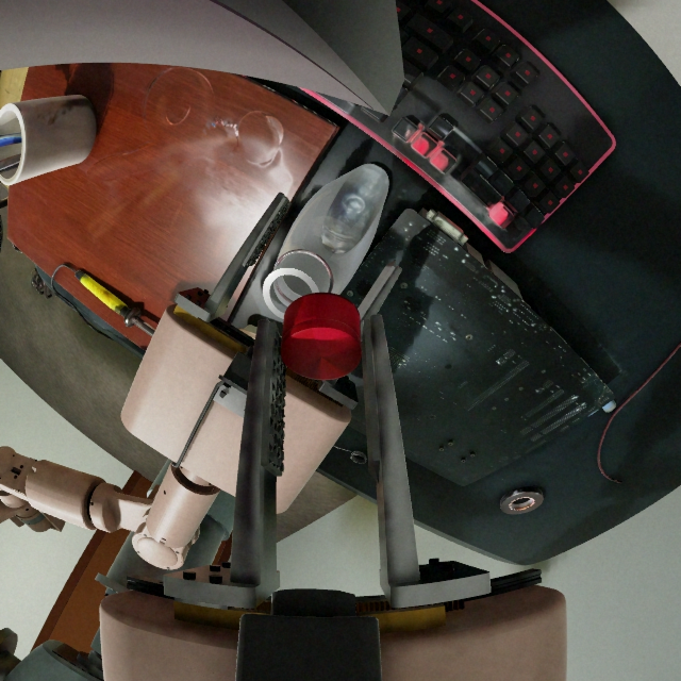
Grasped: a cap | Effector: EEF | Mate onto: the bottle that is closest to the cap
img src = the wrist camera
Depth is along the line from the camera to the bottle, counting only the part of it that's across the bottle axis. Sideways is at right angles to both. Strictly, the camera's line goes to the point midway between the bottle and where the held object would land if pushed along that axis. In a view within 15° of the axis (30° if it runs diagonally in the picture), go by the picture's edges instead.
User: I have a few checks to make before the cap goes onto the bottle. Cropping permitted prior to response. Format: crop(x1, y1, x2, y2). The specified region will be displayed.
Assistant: crop(220, 190, 450, 420)
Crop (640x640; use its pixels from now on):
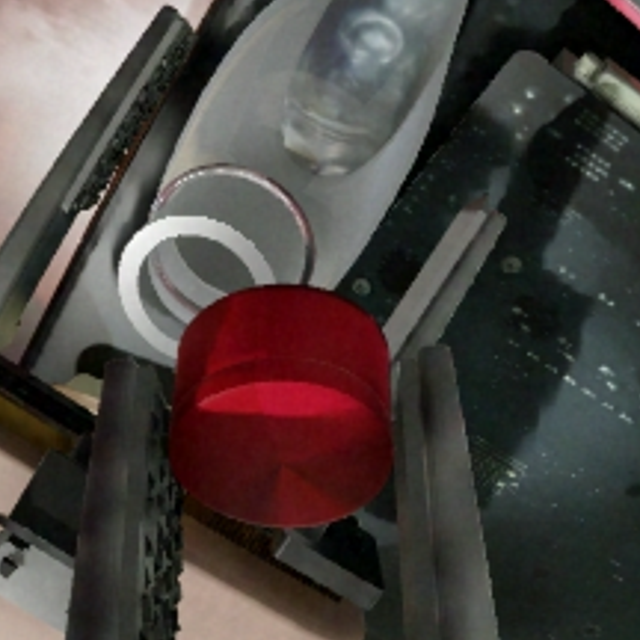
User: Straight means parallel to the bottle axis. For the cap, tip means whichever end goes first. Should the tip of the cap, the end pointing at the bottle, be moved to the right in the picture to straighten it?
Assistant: Yes
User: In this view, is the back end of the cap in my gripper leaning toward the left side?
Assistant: No
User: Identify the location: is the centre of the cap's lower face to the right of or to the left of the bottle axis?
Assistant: Right
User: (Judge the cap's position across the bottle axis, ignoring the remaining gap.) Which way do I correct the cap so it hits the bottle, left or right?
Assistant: left
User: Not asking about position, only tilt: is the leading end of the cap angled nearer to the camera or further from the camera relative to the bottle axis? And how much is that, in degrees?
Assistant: 7.1° nearer
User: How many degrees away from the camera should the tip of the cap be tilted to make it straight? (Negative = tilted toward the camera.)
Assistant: 7.1°
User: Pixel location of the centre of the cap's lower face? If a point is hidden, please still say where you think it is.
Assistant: x=284, y=366
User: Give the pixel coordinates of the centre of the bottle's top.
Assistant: x=196, y=293
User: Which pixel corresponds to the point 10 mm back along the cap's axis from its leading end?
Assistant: x=283, y=418
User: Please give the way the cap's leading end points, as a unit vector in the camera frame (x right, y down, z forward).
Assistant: [-0.01, -0.74, 0.67]
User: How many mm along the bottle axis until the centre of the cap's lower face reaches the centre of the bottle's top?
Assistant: 8 mm
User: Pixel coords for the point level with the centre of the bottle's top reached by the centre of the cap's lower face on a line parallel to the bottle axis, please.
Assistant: x=297, y=339
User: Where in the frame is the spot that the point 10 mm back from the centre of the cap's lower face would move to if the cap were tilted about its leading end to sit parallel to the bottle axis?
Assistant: x=267, y=403
